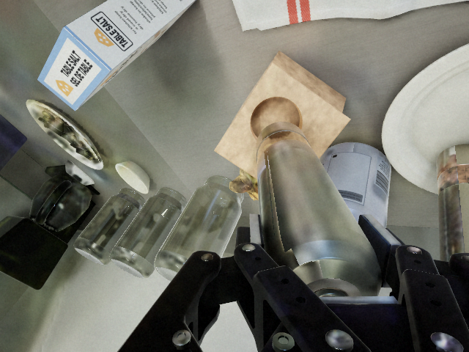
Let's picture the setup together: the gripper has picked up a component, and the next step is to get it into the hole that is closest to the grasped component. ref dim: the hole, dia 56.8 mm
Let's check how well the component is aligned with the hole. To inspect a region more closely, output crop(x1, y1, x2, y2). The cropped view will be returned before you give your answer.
crop(180, 50, 400, 270)
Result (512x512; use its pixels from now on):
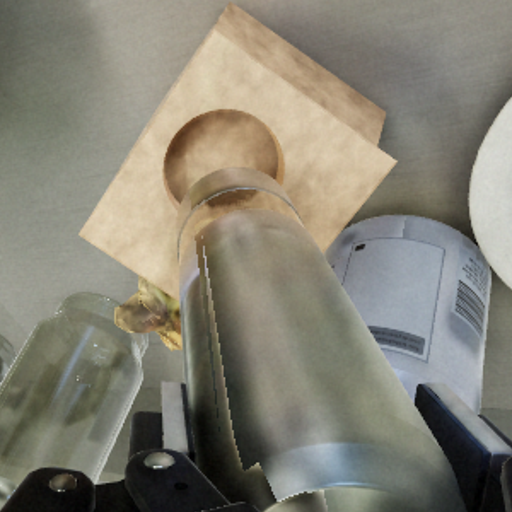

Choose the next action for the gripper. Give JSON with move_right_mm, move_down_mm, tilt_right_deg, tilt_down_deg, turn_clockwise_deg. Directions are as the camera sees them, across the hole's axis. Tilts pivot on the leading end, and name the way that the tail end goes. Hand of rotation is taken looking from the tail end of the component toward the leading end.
{"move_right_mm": -5.4, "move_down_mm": -22.3, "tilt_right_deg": -2, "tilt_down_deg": -6, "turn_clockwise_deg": 0}

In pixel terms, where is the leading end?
(233, 223)

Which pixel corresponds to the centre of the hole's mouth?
(223, 171)

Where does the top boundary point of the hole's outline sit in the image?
(226, 108)

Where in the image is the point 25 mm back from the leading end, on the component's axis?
(239, 241)

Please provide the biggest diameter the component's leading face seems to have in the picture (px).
117

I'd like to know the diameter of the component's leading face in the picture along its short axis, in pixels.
109

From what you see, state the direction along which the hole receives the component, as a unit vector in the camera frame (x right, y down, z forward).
[0.08, -0.32, 0.95]

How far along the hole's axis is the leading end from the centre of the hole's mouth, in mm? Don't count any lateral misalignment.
Can't tell exactly when looking along the axis: roughly 0 to 31 mm. A look from the side would settle it.

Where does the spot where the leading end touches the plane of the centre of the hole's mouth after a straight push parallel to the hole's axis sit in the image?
(232, 218)
